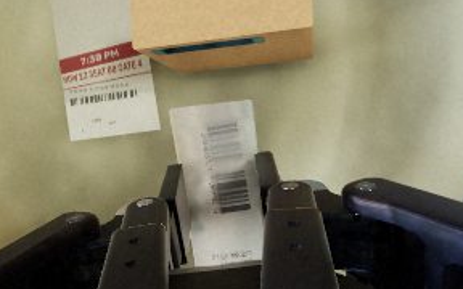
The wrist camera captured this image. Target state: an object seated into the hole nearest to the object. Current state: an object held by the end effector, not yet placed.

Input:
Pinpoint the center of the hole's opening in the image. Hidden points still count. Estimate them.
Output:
(206, 46)

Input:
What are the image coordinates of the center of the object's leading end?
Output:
(210, 103)

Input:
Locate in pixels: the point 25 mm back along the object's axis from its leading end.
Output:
(218, 170)

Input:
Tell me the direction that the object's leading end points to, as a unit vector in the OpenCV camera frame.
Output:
[-0.13, -0.98, -0.12]

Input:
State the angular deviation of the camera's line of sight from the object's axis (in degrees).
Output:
90

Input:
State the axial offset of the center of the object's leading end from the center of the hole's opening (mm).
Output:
23.0

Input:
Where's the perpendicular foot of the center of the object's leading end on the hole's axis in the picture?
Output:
(209, 105)

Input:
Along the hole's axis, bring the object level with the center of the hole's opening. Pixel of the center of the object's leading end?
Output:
(206, 39)

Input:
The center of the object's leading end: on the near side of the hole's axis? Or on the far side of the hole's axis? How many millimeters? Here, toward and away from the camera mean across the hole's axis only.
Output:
Can't tell exactly from this view: somewhere between 14.0 mm to the near side and 3.0 mm to the near side. I'd look again from closer, or from another side.

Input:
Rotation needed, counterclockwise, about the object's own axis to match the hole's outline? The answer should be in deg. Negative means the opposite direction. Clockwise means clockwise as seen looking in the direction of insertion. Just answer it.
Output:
+10

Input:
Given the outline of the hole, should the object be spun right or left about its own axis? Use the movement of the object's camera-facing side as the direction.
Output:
Left

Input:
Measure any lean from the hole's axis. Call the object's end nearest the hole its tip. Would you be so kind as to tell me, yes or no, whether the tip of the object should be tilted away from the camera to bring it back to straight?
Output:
Yes

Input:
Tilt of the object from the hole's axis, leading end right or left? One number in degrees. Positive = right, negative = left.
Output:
-4

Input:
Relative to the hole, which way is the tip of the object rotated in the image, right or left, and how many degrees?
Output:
Left, 4 degrees

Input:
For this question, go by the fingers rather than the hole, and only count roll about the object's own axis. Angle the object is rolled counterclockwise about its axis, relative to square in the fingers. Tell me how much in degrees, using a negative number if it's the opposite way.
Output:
+2
